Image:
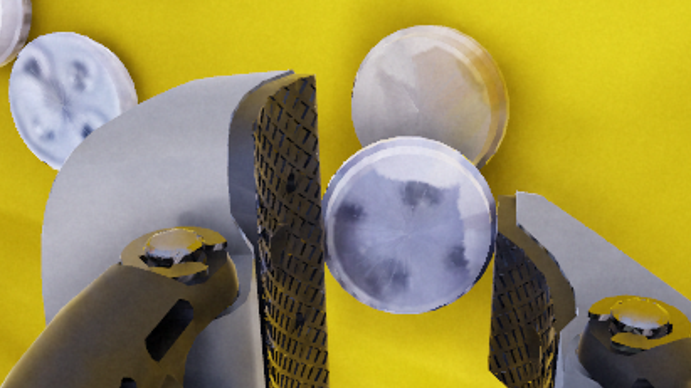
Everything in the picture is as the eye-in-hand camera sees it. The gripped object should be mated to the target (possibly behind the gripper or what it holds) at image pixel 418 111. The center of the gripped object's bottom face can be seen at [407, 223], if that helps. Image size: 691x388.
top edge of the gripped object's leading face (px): [407, 135]
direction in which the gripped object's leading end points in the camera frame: [-0.02, -0.23, 0.97]
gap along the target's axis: 13.1 mm
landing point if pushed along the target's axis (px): [435, 202]
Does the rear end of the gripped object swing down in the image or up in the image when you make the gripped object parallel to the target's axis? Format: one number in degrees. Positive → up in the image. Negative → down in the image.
-3
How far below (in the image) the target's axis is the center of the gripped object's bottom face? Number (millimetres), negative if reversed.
14.3
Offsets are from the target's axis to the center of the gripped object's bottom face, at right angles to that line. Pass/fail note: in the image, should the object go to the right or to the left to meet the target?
To the left
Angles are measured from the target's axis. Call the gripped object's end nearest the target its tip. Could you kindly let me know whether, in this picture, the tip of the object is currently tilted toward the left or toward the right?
The tip is tilted toward the left.
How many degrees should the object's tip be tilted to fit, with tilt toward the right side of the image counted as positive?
22°
